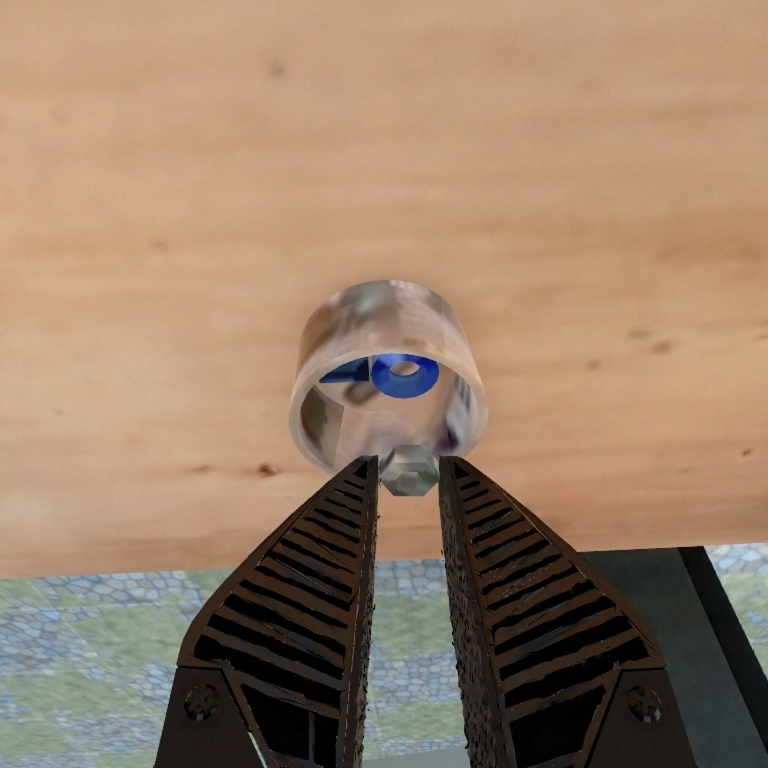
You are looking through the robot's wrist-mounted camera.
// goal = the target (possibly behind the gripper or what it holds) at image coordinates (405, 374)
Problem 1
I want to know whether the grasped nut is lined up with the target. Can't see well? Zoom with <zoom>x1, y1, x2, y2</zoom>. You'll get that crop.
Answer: <zoom>260, 310, 470, 520</zoom>
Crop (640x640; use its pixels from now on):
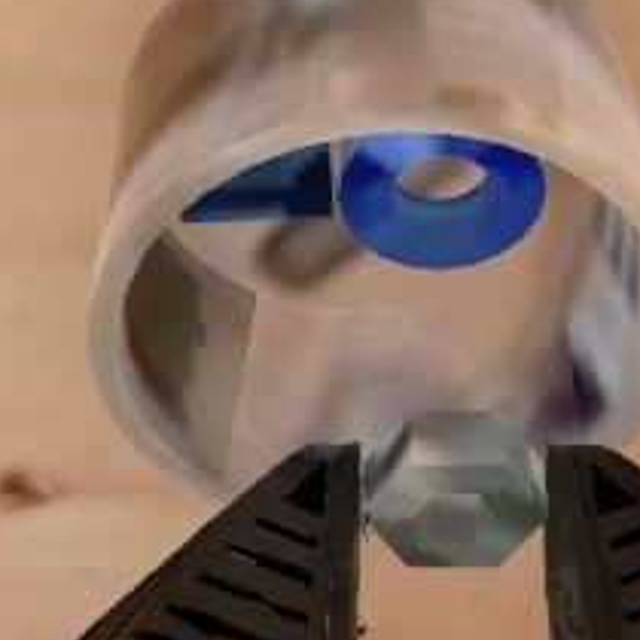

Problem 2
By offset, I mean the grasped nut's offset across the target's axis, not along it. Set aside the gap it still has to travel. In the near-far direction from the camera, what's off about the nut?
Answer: It's too far from the camera.

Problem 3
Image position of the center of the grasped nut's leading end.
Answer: (453, 463)

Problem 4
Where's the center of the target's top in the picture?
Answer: (442, 195)

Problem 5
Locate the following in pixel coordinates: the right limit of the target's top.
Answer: (546, 189)

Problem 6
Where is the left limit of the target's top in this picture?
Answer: (338, 202)

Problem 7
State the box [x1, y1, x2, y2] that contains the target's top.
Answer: [338, 115, 545, 270]

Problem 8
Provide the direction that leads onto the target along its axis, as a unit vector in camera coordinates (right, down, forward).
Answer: [-0.01, -0.67, 0.74]

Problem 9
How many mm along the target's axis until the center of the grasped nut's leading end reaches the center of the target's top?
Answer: 19.1 mm

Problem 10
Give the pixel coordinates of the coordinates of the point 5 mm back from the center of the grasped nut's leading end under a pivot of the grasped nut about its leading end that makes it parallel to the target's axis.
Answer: (456, 518)

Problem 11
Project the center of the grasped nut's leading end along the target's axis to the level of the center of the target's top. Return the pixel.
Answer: (442, 279)
